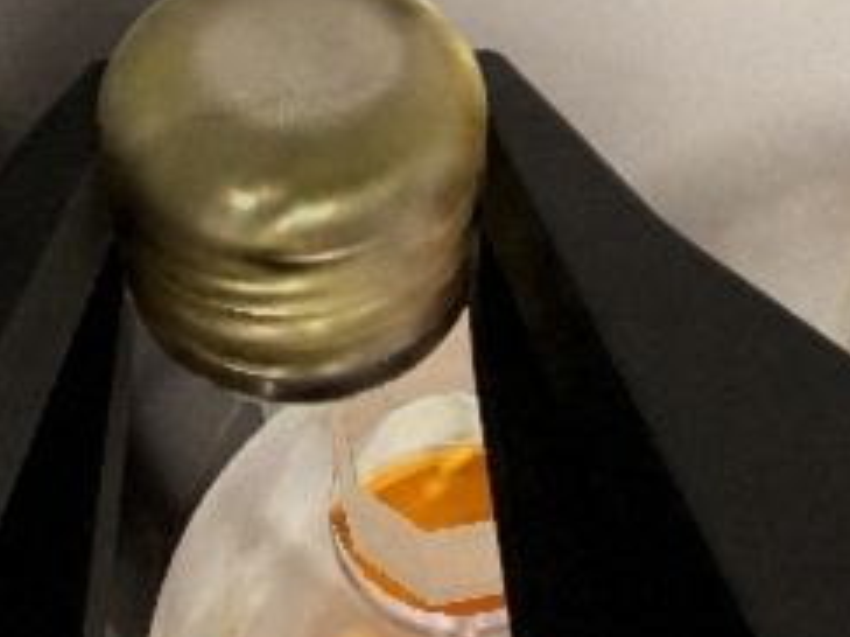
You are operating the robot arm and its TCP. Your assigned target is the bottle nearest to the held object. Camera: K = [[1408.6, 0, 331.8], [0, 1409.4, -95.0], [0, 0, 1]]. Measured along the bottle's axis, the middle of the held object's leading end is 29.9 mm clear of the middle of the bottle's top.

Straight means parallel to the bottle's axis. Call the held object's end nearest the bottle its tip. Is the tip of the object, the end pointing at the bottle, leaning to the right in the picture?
No

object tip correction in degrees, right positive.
6

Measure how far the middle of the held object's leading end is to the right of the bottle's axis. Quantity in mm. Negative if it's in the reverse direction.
-10

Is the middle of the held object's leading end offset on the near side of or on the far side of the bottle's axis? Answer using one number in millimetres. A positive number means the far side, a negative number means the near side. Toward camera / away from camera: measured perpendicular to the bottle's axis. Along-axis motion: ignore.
4

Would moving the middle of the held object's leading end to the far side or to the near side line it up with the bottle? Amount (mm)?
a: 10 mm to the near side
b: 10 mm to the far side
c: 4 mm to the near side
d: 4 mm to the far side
c

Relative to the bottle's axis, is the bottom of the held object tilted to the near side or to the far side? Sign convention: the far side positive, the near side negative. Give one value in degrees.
1

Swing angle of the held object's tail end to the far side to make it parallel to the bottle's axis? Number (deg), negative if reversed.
1
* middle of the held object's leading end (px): (300, 232)
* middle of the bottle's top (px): (448, 419)
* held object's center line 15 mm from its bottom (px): (299, 124)
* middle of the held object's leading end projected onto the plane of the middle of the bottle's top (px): (337, 399)
